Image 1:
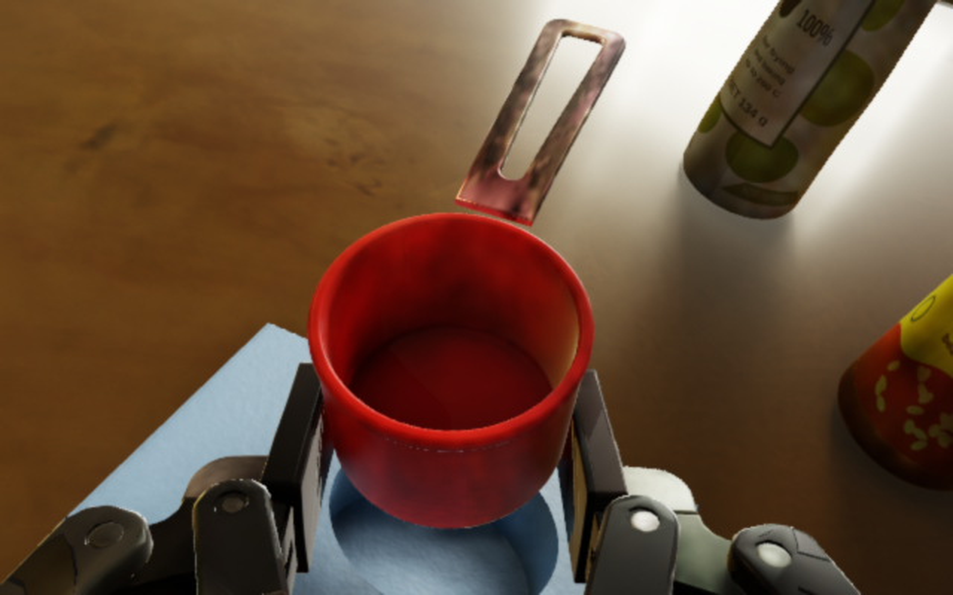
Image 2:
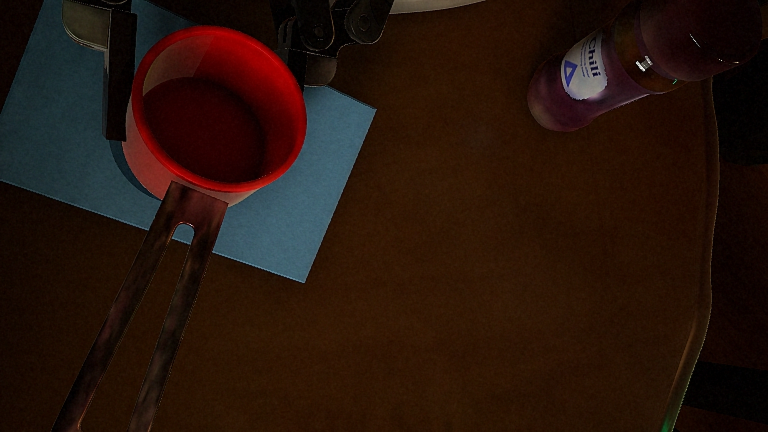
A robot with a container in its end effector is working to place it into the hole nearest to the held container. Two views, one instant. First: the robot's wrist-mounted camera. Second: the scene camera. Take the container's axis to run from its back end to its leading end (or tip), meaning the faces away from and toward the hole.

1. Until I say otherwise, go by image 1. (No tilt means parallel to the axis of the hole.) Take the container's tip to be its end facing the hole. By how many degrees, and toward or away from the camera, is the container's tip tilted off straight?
23 degrees, away from the camera.
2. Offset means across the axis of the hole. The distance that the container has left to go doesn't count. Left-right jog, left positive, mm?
-7.1 mm
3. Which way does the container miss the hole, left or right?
left
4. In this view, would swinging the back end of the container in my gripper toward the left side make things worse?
Yes
